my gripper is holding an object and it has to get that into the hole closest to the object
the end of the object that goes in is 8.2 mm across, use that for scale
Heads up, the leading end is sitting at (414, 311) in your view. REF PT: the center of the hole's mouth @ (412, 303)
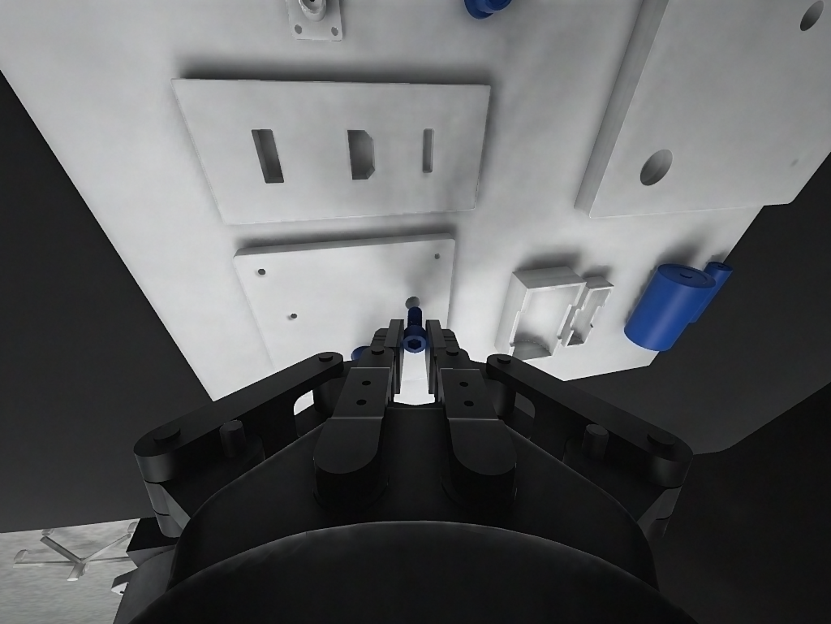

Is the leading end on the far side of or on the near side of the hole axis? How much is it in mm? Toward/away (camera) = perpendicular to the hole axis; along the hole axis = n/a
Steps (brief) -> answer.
Leading end at (414, 311), hole at (412, 303)
Gap along the axis ≈ 5.0 mm
Pushed straight in, it lands at (413, 306)
Its miss has a component of 3.4 px to the far side
Scale that way ≈ 1.31 px/mm
Offset = 3.4 / 1.31 = 2.6 mm
Answer: far side, 2.6 mm
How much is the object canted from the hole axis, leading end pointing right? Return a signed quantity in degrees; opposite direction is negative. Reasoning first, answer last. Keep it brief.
Leading end at (414, 311)
20 mm back along its center line: (414, 333)
If it were straight, that would be at (422, 333)
The difference has a component of 7.7 px left
At about 1.85 px/mm, that's 7.7 / 1.85 = 4.2 mm
Its back end leans asin(4.2 / 20) = 12° that way, so its leading end points right
Answer: 12
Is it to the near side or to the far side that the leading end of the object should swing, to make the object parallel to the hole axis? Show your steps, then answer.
Leading end at (414, 311)
20 mm back along its center line: (414, 333)
If it were straight, that would be at (422, 333)
The difference has a component of 2.2 px to the near side
At about 1.35 px/mm, that's 2.2 / 1.35 = 1.6 mm
Its back end leans asin(1.6 / 20) = 5° that way, so its leading end points to the far side
Answer: near side
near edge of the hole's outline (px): (410, 297)
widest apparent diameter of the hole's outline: 15 px
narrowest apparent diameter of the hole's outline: 12 px
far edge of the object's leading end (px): (416, 317)
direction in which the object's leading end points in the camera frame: [0.00, -0.60, 0.80]
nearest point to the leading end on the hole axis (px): (414, 308)
